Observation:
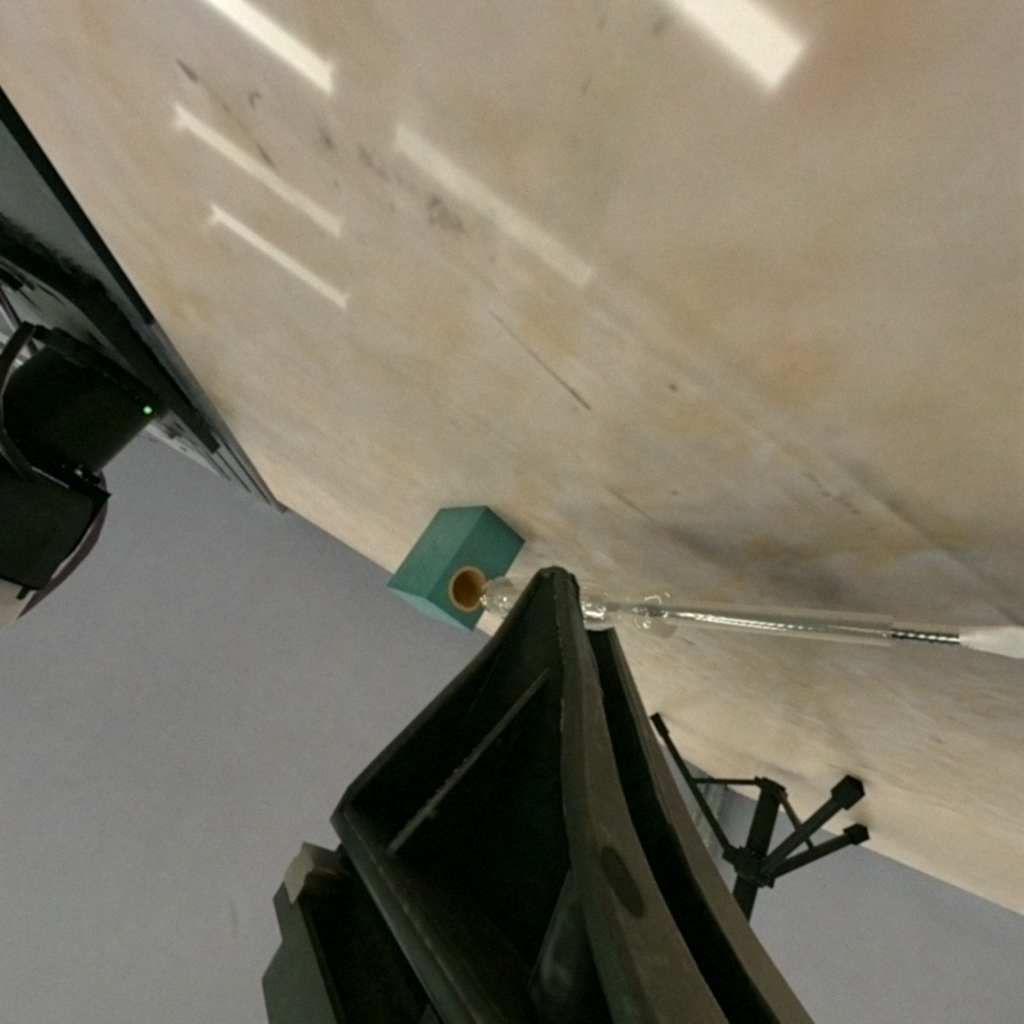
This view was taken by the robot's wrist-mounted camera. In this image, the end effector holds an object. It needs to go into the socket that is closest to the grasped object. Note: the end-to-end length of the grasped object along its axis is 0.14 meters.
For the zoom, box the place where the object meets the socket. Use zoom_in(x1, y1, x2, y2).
zoom_in(420, 520, 550, 650)
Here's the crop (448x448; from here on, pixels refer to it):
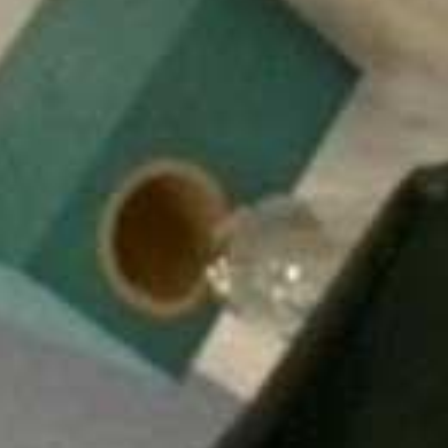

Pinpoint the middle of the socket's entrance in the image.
x=166, y=238

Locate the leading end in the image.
x=249, y=261

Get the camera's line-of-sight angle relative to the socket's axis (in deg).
31

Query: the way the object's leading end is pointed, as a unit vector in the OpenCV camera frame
[-0.61, 0.10, 0.79]

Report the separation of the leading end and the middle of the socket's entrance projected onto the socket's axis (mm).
28.9

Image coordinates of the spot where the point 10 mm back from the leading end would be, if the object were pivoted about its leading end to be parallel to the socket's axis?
x=301, y=273

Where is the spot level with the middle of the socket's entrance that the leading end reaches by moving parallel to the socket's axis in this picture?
x=122, y=231

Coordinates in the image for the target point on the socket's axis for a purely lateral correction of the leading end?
x=296, y=268

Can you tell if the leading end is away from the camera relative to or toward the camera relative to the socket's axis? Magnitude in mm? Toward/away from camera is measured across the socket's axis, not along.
6.4 mm toward
